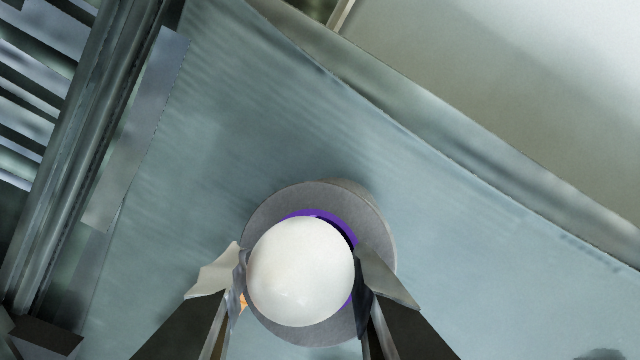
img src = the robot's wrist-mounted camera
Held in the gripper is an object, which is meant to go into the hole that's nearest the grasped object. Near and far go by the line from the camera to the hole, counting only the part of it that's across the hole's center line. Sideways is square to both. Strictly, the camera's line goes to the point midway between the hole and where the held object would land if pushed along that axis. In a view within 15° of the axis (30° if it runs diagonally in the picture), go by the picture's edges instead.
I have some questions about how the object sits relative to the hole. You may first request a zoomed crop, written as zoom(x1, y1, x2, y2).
zoom(190, 150, 400, 360)
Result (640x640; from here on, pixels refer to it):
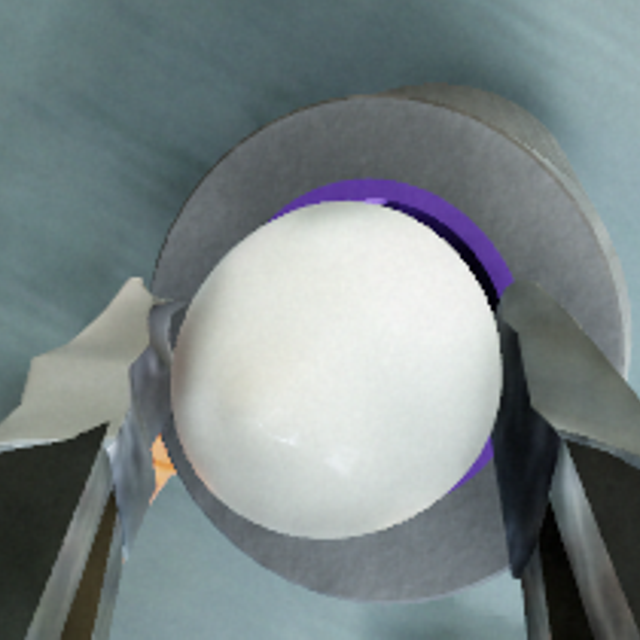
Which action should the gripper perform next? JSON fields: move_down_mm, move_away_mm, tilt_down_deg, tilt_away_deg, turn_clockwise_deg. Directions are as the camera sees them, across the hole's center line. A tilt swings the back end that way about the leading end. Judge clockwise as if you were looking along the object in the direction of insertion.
{"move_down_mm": -1.2, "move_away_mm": 2.1, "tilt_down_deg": -3, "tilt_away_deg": -1, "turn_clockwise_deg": 0}
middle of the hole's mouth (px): [368, 340]
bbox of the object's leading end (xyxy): [207, 200, 503, 517]
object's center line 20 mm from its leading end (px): [297, 388]
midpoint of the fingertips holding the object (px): [336, 300]
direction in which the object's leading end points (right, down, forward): [0.24, 0.08, 0.97]
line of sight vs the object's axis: 19°
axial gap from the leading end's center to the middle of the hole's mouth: 16.4 mm
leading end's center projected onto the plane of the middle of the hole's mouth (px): [384, 343]
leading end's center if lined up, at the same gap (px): [332, 354]
